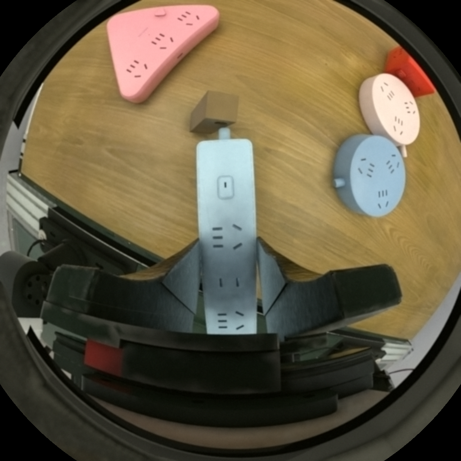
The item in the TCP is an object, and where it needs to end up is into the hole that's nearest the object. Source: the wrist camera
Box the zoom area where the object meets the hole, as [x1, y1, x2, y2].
[170, 100, 270, 200]
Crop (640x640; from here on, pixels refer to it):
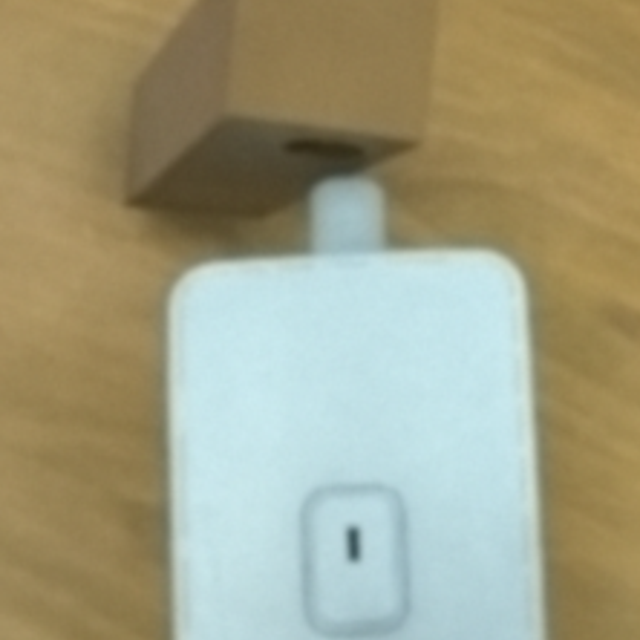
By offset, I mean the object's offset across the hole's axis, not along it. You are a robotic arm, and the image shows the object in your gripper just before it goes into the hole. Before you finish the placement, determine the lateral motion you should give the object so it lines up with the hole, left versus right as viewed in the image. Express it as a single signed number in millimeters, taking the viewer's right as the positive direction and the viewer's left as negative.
-3.4 mm
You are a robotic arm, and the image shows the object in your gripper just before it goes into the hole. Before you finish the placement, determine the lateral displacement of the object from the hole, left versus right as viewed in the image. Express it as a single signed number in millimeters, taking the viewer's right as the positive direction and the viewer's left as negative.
+3.4 mm
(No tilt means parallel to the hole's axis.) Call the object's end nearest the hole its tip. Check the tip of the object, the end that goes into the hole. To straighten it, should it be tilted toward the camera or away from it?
Toward the camera
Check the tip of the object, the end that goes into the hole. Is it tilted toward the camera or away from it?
Away from it
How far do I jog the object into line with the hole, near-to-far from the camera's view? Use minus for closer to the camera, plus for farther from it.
-8.8 mm
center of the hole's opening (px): (323, 148)
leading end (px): (346, 190)
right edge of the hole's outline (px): (365, 152)
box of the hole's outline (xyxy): [280, 139, 365, 158]
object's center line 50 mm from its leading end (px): (359, 557)
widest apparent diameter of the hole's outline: 85 px
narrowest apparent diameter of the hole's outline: 18 px
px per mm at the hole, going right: 8.1
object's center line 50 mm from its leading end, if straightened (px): (316, 558)
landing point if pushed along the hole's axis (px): (348, 164)
